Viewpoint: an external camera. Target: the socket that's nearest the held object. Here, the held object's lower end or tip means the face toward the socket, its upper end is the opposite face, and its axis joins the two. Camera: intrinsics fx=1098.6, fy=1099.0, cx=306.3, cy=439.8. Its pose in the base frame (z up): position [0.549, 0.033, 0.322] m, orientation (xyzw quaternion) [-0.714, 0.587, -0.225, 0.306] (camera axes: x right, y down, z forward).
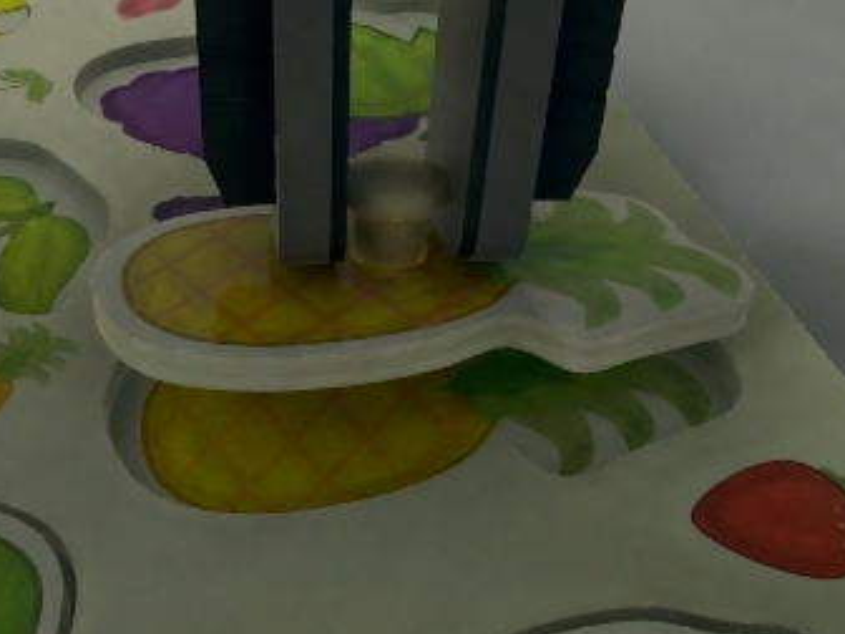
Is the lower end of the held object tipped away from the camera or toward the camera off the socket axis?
toward

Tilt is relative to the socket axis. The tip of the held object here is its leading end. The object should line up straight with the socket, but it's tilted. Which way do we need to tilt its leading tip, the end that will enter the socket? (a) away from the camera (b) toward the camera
a

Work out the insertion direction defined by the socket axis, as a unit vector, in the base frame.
[0.00, 0.00, -1.00]

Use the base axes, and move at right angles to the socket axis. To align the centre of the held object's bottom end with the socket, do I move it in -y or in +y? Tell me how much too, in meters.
0.0001 m -y

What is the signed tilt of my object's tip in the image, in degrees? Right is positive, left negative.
-2°

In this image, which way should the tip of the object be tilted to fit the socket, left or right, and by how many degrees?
Right, 2 degrees

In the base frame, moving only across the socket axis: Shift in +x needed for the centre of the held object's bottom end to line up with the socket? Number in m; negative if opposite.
-0.0002

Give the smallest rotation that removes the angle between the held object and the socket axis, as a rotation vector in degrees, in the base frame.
[0, -12, 0]

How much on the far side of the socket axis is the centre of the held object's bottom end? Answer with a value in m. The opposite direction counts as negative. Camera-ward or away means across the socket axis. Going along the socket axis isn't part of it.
0.0002
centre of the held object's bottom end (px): (412, 295)
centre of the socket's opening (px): (410, 363)
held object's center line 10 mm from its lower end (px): (418, 207)
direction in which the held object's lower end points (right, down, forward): [-0.01, 0.83, 0.56]
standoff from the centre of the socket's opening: 0.0097 m
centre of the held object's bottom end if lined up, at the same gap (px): (412, 296)
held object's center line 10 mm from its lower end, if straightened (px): (415, 216)
